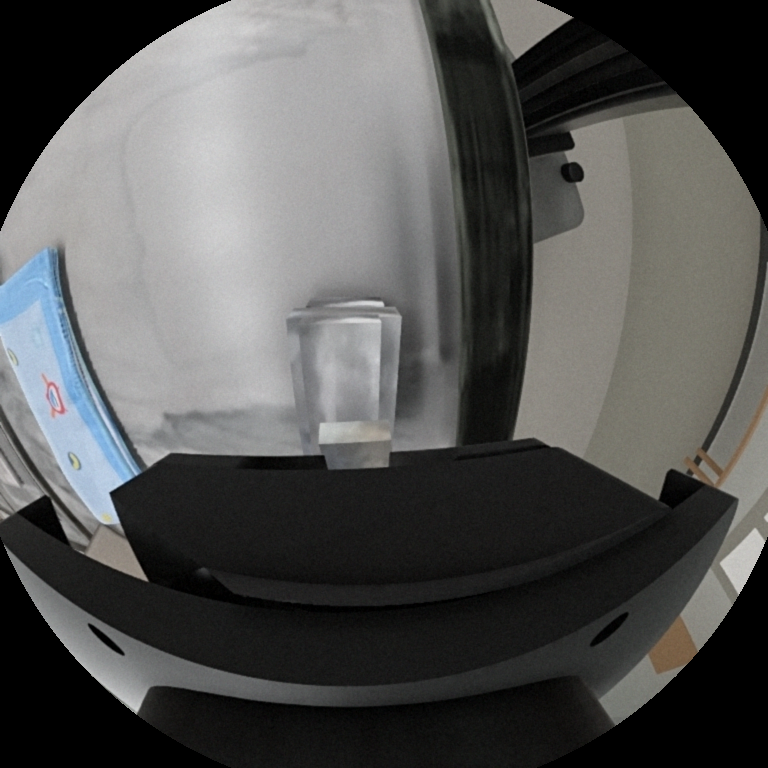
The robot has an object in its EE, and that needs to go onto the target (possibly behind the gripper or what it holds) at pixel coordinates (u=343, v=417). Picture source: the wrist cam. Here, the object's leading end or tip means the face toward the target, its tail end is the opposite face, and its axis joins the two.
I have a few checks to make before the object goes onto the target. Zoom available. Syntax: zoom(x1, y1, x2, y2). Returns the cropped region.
zoom(140, 220, 530, 610)
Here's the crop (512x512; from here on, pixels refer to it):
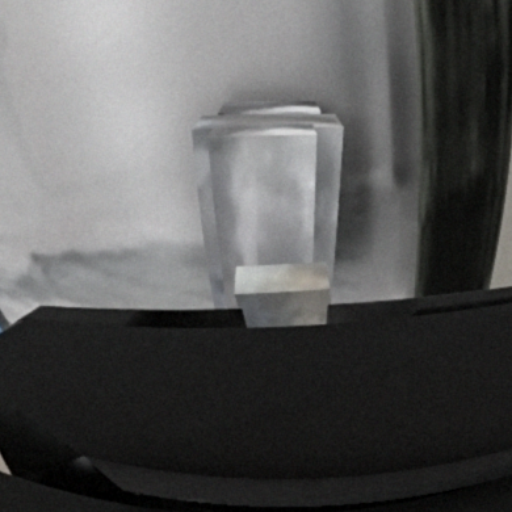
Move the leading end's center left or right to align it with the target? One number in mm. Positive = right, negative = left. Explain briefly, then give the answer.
Leading end at (286, 306), target at (266, 259)
Gap along the axis ≈ 7.1 mm
Pushed straight on, it lands at (285, 292)
Its miss has a component of 18.0 px right
Scale that way ≈ 3.12 px/mm
Offset = 18.0 / 3.12 = 5.8 mm
So: -5.8
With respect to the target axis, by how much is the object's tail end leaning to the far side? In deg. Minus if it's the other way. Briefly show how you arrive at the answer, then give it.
If it were straight, the object would be seen about 43° from end-on
It's seen about 57° from end-on
Its tail end leans 57 - 43 = 14° to the far side, so its leading end points to the near side
So: 14
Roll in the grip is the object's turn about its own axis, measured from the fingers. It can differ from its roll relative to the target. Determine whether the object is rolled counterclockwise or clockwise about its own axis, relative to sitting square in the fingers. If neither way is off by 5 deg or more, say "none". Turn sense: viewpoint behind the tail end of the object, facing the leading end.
none
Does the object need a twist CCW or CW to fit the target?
It needs a 3° twist CW.
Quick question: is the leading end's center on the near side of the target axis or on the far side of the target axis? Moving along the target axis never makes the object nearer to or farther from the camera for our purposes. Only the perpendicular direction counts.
far side
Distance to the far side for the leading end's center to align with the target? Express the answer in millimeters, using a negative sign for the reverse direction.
-13.3
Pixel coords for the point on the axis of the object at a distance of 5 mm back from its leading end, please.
(286, 320)
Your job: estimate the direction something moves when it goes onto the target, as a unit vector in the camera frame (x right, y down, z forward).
[-0.11, -0.48, 0.87]
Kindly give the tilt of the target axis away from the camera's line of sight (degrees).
36
